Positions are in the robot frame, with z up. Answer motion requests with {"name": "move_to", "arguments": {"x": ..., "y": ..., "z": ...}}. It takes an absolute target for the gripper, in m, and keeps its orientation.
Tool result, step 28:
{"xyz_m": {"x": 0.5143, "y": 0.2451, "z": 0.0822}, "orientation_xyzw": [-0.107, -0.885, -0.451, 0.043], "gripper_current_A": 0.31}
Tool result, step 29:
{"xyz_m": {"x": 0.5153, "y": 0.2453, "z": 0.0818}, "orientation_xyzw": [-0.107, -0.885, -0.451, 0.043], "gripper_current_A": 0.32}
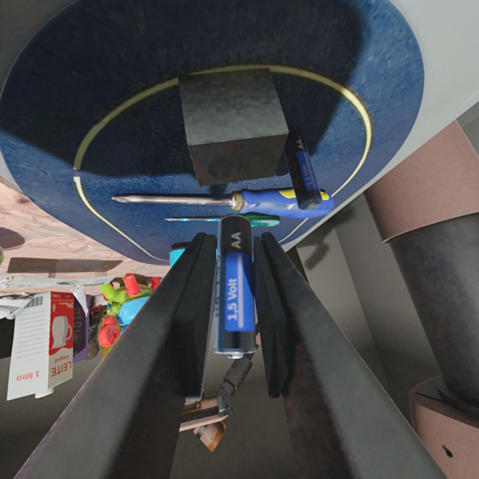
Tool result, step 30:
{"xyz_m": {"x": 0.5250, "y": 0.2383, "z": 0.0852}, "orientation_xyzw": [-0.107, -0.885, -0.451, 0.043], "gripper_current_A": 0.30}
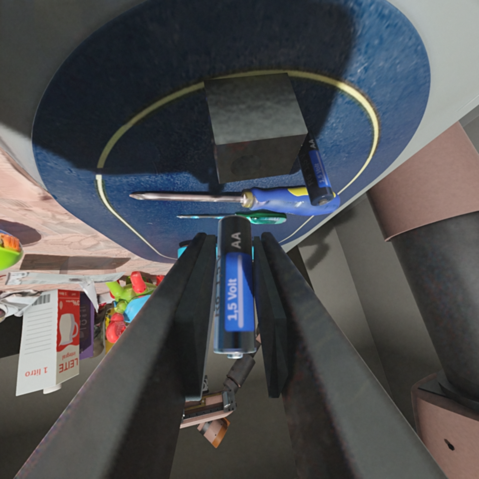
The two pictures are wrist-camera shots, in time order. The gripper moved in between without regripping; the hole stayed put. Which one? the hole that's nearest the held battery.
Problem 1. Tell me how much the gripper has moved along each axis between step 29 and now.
{"x": 0.0097, "y": -0.0070, "z": 0.0034}
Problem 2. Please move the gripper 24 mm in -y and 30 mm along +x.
{"name": "move_to", "arguments": {"x": 0.5550, "y": 0.2143, "z": 0.0852}}
